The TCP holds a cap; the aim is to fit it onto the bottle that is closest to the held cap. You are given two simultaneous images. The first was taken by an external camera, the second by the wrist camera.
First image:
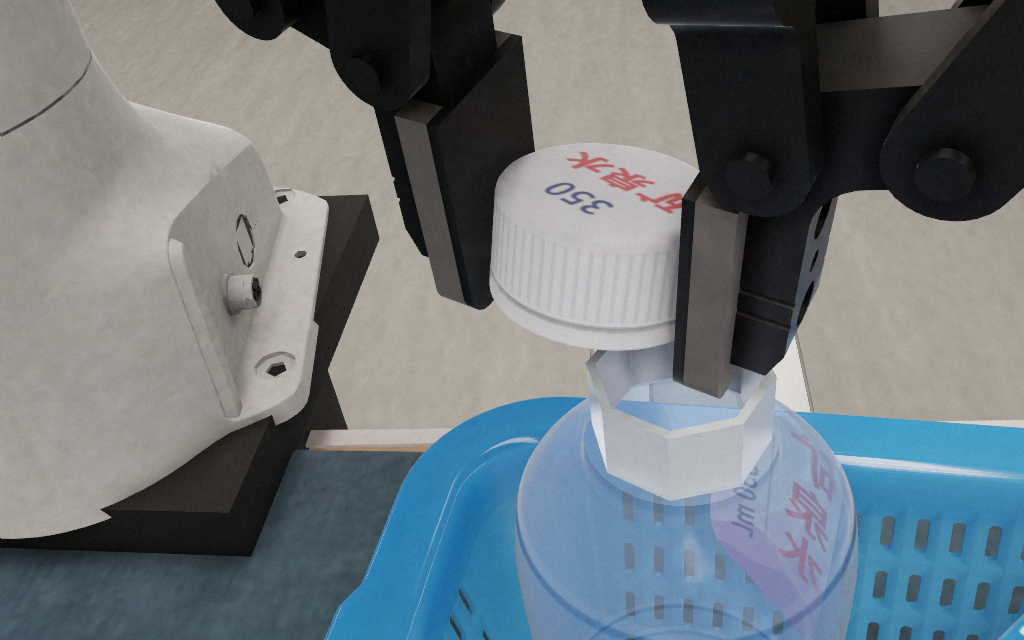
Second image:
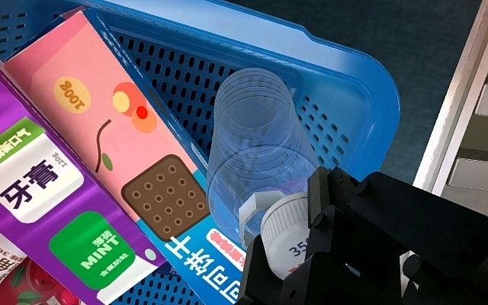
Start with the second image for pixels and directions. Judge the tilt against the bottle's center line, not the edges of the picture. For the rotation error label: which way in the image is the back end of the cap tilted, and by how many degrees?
Right, 4°
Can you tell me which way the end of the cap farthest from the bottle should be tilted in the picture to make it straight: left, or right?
Left
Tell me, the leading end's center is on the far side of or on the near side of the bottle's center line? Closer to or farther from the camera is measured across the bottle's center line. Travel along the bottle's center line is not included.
Near side
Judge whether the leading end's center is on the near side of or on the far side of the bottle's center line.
Near side
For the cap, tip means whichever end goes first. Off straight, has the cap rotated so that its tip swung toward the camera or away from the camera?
Toward the camera
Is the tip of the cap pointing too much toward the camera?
Yes
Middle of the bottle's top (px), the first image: (678, 369)
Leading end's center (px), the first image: (599, 288)
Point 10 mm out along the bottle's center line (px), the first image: (677, 317)
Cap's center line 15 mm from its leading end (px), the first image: (609, 198)
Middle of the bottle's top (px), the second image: (271, 233)
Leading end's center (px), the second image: (301, 224)
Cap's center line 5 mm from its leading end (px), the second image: (304, 233)
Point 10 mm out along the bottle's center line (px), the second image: (273, 247)
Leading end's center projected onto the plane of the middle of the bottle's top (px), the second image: (298, 213)
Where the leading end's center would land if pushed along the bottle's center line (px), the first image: (602, 330)
